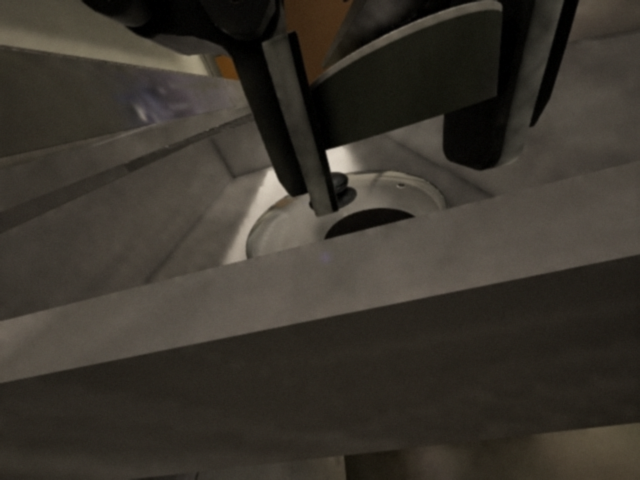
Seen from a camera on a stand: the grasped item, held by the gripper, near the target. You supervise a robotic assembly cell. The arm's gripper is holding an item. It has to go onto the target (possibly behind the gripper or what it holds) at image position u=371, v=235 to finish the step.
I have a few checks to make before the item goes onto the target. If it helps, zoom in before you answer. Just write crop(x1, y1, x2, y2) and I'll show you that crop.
crop(240, 0, 630, 390)
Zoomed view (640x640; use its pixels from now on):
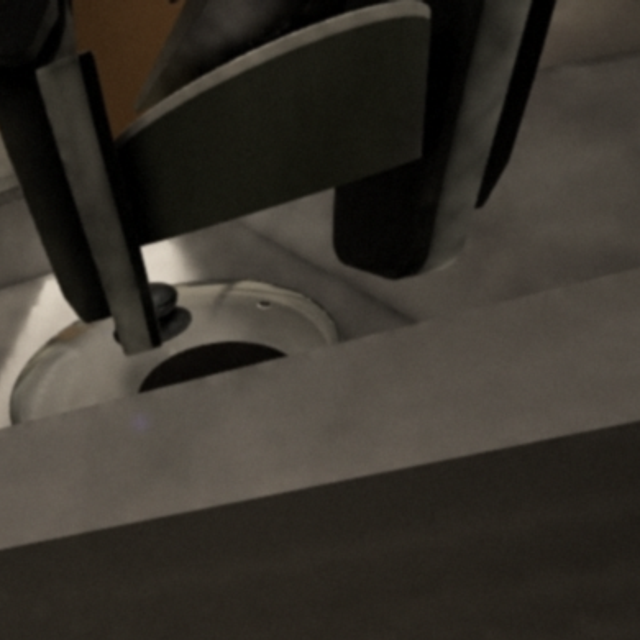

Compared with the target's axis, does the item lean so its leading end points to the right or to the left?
right

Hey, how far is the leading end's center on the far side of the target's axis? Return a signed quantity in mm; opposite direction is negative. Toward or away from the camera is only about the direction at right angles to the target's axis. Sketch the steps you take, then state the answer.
Leading end at (251, 209), target at (215, 385)
Gap along the axis ≈ 37.6 mm
Pushed straight on, it lands at (259, 390)
Its miss has a component of 8.6 px nearer to the camera
Scale that way ≈ 2.68 px/mm
Offset = 8.6 / 2.68 = 3.2 mm
Answer: -3.2

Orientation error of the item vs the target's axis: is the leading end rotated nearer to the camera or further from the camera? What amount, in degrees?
nearer, 11°
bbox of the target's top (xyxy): [136, 341, 308, 449]
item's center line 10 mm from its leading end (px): (242, 134)
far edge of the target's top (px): (214, 342)
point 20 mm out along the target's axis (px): (204, 311)
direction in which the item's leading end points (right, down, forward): [0.28, 0.86, 0.41]
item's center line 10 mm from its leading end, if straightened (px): (248, 131)
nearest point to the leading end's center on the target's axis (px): (191, 220)
